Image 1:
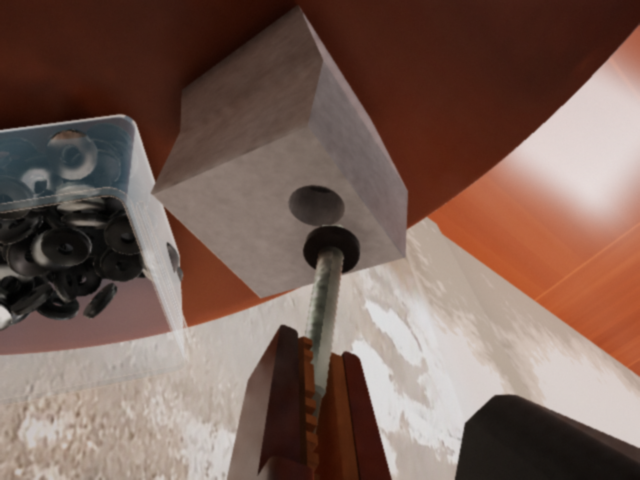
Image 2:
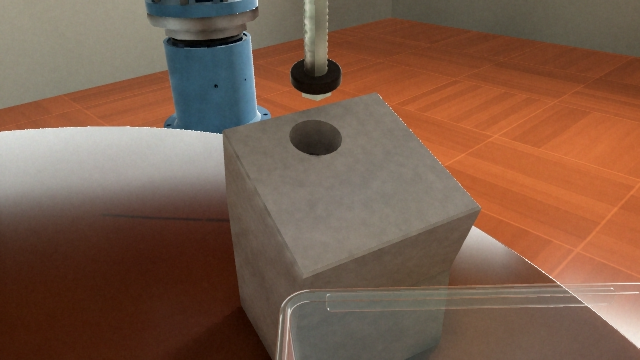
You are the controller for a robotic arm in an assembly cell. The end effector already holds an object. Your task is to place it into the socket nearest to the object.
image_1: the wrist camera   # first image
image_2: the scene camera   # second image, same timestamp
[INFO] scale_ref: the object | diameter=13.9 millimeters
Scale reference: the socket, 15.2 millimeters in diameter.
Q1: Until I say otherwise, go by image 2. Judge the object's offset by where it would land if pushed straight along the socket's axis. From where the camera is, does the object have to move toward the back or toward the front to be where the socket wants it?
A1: front
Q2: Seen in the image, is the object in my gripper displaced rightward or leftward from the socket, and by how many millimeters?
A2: Leftward, 1.4 mm
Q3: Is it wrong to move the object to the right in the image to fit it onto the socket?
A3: No
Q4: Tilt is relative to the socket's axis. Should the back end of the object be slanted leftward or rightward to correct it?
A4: It should be slanted rightward.
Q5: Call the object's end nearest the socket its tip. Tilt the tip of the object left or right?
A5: Left
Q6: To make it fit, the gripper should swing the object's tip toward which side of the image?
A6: Left
